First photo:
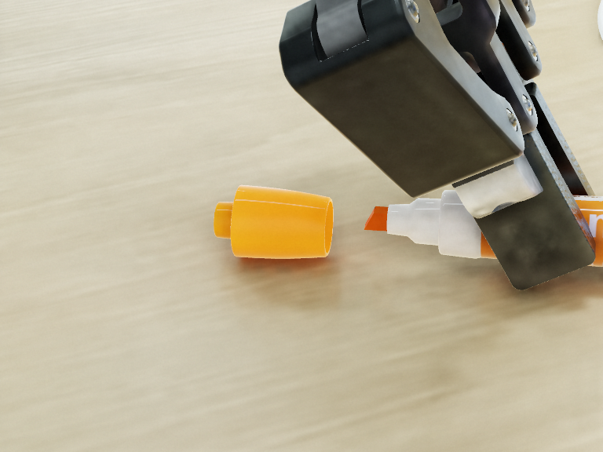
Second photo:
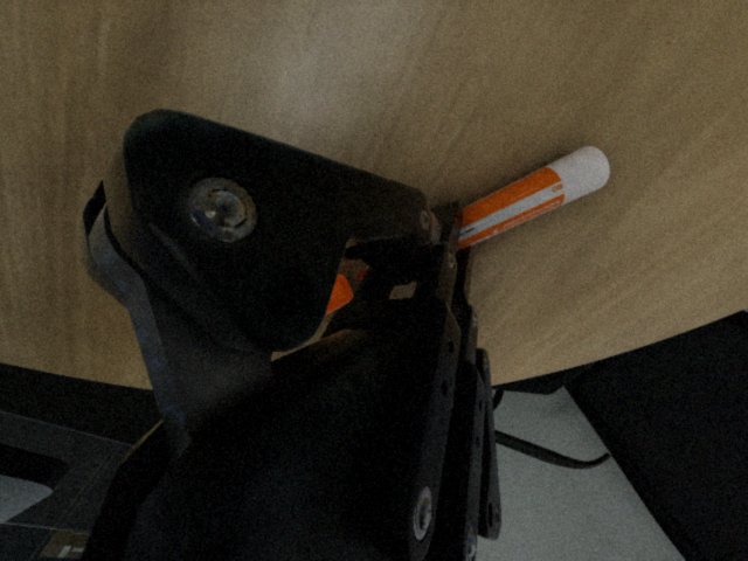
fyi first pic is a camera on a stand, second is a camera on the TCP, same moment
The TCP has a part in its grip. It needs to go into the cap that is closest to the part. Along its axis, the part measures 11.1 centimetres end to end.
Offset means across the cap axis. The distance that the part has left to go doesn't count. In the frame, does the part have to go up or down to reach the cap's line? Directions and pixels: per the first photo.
It has to go down in the frame.
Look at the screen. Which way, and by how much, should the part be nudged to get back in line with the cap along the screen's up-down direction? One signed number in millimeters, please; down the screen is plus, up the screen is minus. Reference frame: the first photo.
+2.1 mm
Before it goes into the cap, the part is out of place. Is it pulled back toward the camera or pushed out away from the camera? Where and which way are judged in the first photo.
Pushed out
